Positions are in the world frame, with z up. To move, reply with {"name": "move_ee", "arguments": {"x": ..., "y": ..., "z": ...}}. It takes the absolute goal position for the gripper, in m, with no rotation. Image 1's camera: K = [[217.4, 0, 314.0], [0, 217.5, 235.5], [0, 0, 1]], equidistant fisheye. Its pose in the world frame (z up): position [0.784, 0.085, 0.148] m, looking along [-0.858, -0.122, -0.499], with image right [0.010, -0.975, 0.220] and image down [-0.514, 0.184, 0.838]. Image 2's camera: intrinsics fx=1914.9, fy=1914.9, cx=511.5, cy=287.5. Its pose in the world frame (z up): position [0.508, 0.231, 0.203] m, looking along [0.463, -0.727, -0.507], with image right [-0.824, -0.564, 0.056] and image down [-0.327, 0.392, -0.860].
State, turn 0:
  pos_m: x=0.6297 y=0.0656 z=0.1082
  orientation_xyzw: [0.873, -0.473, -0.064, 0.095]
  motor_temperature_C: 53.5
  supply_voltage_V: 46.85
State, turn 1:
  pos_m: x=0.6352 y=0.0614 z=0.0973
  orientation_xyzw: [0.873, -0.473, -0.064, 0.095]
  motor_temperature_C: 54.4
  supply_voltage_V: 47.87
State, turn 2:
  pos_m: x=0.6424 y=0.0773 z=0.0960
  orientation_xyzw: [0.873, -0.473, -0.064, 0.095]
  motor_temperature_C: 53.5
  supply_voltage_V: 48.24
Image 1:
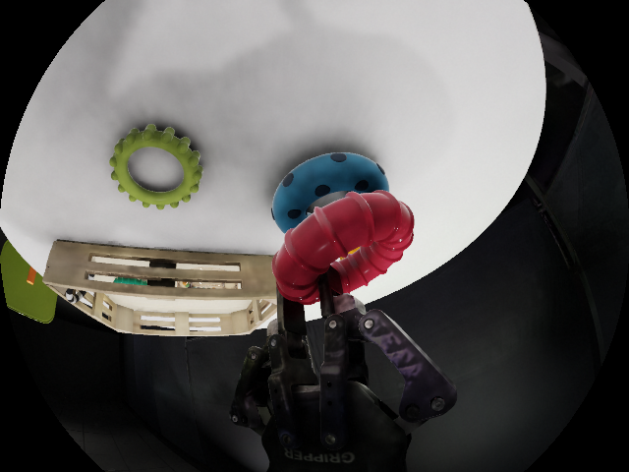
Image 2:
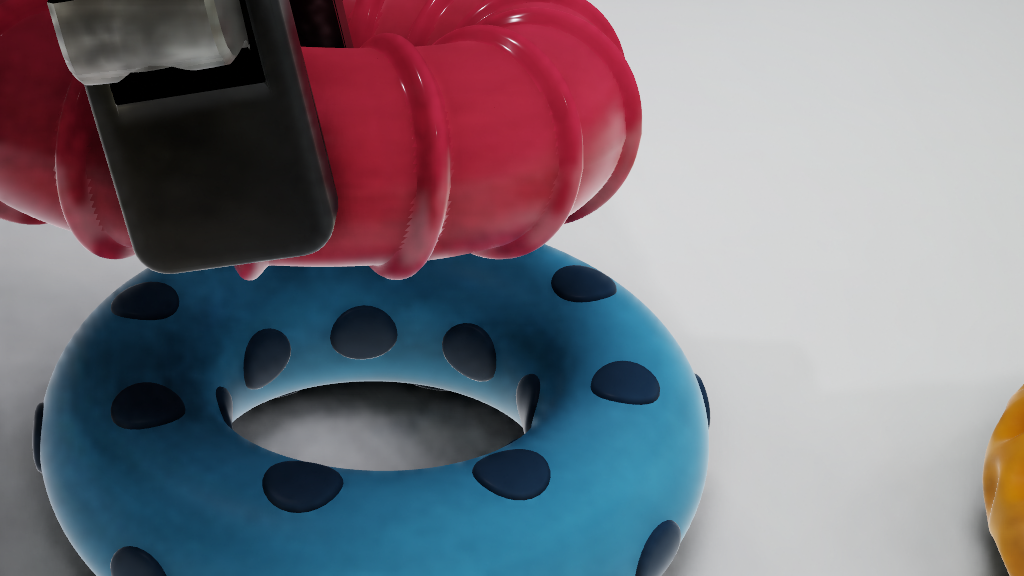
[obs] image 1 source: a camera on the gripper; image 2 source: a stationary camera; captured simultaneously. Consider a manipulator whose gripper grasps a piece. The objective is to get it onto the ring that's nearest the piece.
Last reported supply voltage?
48.24 V
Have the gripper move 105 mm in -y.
{"name": "move_ee", "arguments": {"x": 0.6424, "y": -0.0277, "z": 0.0960}}
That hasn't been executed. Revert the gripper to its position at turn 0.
{"name": "move_ee", "arguments": {"x": 0.6297, "y": 0.0656, "z": 0.1082}}
